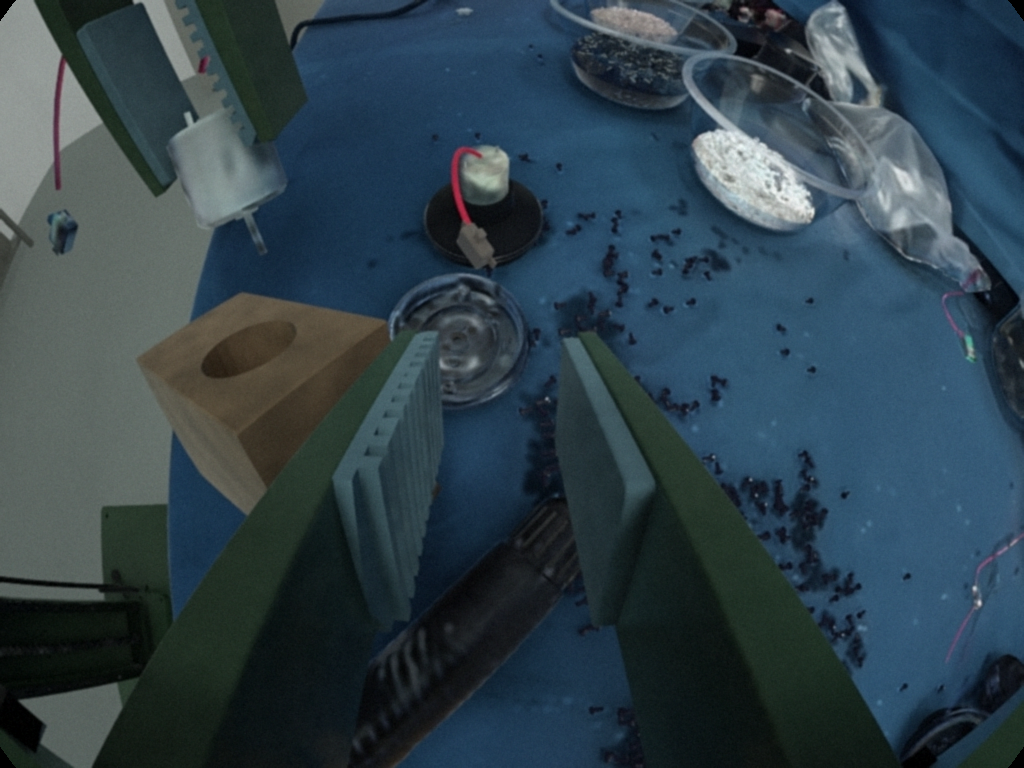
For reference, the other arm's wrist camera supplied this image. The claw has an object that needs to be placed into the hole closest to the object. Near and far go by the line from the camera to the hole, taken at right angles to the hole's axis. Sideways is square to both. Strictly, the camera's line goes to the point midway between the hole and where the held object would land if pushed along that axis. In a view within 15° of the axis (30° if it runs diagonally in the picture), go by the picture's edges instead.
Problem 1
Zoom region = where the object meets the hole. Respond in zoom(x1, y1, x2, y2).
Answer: zoom(0, 0, 560, 560)
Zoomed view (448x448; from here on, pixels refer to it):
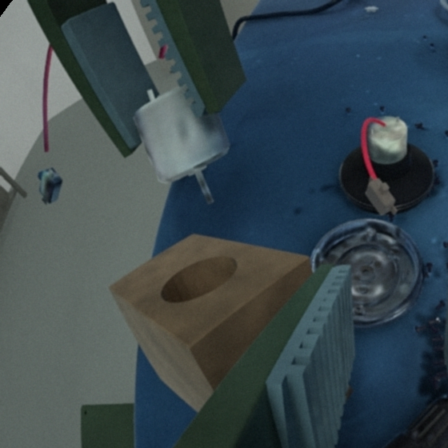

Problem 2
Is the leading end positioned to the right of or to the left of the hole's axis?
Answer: right

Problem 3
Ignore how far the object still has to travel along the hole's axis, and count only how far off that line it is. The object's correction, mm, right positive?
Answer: -11.2 mm

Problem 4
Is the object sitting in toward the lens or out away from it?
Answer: out

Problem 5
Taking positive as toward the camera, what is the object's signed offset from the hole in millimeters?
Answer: -7.4 mm

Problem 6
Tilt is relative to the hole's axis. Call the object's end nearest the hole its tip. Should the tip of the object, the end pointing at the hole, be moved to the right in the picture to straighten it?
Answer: No

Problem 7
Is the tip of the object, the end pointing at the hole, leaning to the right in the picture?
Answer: Yes
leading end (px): [210, 202]
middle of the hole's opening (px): [198, 277]
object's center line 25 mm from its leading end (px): [181, 129]
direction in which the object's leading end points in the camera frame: [0.17, 0.75, 0.64]
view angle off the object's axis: 78 degrees
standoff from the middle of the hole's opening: 19.0 mm
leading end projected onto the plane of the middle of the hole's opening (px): [227, 256]
